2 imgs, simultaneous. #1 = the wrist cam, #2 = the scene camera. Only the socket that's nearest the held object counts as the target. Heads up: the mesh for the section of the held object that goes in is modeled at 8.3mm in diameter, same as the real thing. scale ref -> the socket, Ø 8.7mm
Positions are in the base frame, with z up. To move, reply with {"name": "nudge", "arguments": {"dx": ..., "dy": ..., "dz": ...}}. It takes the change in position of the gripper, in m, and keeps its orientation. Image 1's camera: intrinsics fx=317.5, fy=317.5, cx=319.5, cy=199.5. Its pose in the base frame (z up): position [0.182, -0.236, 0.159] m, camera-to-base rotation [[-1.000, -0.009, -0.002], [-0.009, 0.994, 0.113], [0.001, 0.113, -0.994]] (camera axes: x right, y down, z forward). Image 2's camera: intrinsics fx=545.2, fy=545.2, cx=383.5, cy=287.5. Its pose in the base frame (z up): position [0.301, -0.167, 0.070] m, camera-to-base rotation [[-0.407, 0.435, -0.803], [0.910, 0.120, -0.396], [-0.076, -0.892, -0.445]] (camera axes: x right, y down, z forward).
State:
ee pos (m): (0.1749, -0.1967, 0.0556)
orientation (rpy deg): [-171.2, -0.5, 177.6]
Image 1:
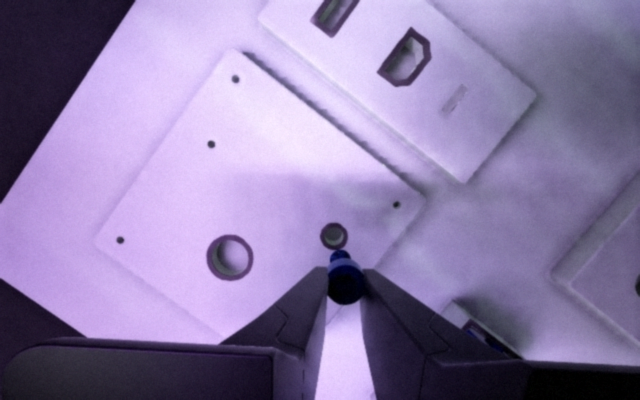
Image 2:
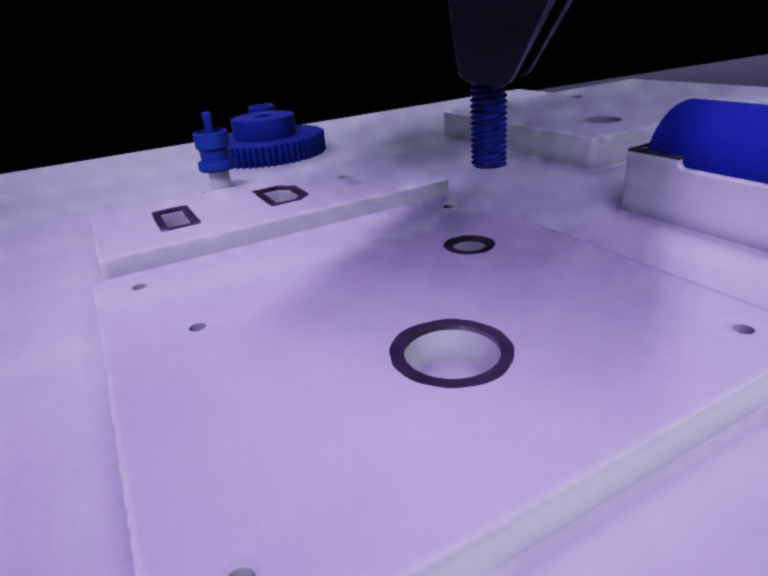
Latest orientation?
[-171.2, -0.5, 177.6]
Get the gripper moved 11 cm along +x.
{"name": "nudge", "arguments": {"dx": 0.1100, "dy": 0.0000, "dz": 0.0000}}
